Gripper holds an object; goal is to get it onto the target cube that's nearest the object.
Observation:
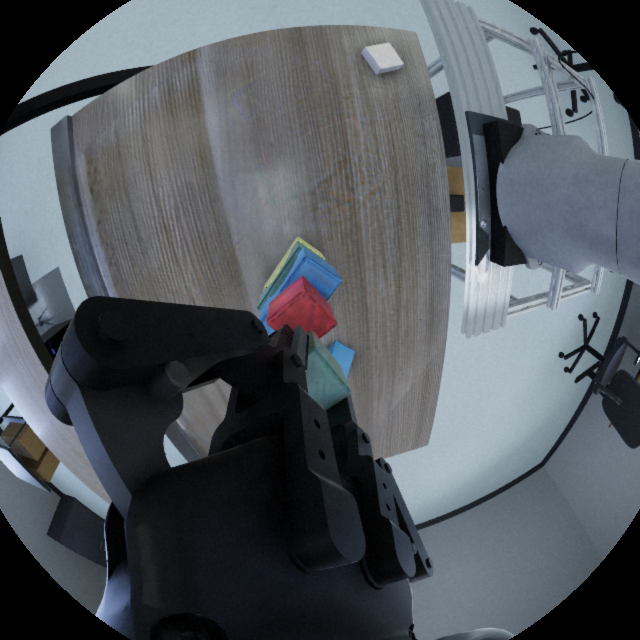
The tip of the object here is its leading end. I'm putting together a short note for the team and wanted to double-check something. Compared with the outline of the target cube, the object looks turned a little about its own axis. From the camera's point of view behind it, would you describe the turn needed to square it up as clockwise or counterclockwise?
Counterclockwise

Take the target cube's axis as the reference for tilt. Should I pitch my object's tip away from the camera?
No.

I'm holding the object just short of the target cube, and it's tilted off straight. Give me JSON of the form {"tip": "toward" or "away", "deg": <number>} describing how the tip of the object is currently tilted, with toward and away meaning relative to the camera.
{"tip": "away", "deg": 11.1}

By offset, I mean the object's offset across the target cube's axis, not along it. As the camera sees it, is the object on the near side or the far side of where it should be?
the far side

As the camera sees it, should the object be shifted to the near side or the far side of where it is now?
the near side

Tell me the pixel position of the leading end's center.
(305, 364)

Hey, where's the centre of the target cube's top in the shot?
(302, 324)

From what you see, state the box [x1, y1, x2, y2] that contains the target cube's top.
[265, 289, 338, 355]

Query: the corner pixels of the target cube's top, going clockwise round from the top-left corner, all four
(265, 323), (305, 289), (338, 325), (299, 355)

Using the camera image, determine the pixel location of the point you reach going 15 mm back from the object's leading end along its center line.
(306, 377)

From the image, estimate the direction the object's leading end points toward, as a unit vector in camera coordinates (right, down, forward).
[-0.10, -0.26, 0.96]

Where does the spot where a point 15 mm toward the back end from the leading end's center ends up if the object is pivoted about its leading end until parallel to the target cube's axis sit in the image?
(307, 381)

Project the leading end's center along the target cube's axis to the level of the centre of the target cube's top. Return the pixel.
(303, 351)

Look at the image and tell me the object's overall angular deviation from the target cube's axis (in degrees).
11.1
